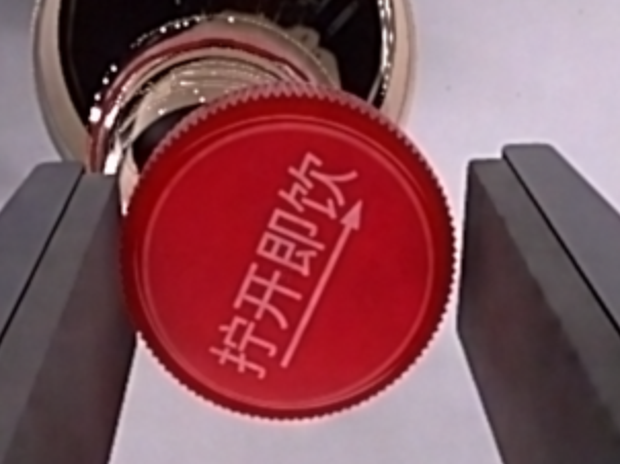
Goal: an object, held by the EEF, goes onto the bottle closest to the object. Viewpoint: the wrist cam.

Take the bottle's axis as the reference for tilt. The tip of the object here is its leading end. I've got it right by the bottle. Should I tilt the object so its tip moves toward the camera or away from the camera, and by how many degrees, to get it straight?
Tip toward the camera, 10°
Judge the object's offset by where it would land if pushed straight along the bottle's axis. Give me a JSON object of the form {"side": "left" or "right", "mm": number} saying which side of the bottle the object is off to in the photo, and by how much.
{"side": "right", "mm": 7.3}
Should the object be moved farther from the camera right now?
Yes
